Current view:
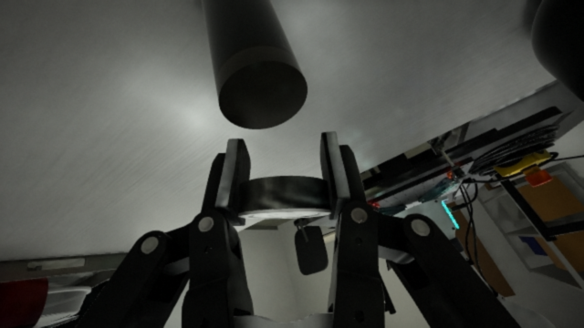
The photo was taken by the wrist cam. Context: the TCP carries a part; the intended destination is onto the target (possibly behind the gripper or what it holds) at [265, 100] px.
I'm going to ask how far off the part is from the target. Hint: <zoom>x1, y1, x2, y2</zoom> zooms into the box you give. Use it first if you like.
<zoom>120, 0, 400, 280</zoom>
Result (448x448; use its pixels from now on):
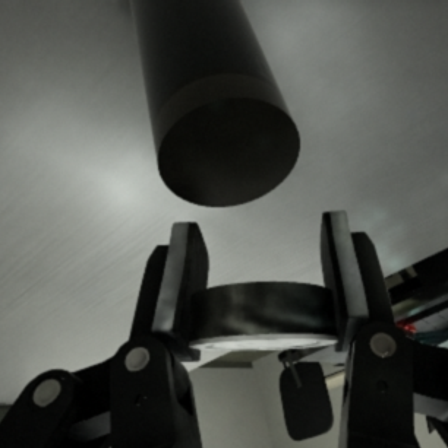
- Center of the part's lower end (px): (262, 299)
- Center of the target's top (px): (232, 161)
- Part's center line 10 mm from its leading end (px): (263, 334)
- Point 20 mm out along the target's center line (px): (249, 217)
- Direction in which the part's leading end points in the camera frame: [-0.04, -0.95, 0.30]
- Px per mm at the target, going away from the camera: 2.6
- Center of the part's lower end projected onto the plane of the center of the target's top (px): (235, 202)
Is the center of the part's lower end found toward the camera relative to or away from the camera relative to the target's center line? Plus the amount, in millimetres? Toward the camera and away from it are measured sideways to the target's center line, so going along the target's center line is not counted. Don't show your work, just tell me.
18.3 mm away
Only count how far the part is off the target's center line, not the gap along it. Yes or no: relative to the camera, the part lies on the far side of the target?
Yes
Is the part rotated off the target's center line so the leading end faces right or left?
Right
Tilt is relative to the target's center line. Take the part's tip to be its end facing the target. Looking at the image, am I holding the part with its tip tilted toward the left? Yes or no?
No
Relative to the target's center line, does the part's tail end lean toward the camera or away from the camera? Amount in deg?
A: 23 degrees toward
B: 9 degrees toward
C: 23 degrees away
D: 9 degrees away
D
